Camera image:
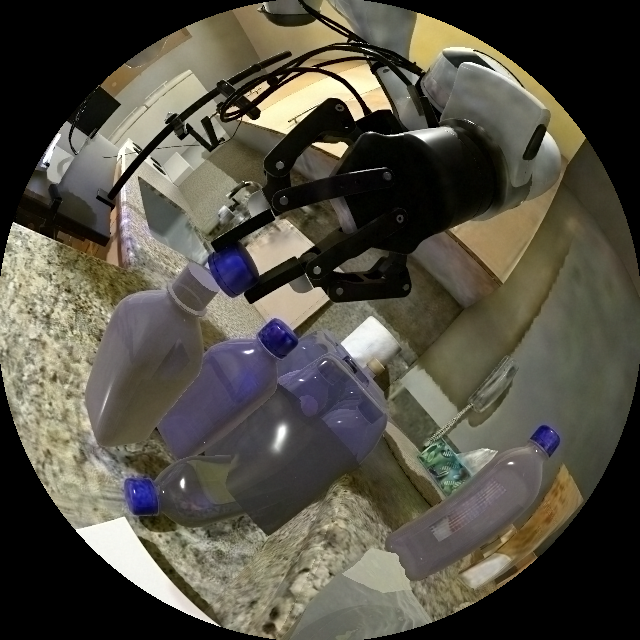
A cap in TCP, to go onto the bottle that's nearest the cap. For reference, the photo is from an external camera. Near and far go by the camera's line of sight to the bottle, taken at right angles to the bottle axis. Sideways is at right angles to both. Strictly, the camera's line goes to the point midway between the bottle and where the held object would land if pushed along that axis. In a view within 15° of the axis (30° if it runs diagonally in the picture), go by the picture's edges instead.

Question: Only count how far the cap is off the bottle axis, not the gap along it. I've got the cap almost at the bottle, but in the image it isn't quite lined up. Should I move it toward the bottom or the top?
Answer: top
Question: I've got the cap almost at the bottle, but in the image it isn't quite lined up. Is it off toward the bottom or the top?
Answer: bottom
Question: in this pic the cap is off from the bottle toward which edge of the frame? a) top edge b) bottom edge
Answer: b
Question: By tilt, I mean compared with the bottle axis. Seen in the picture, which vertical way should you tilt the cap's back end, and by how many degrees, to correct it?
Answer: Up, 14°
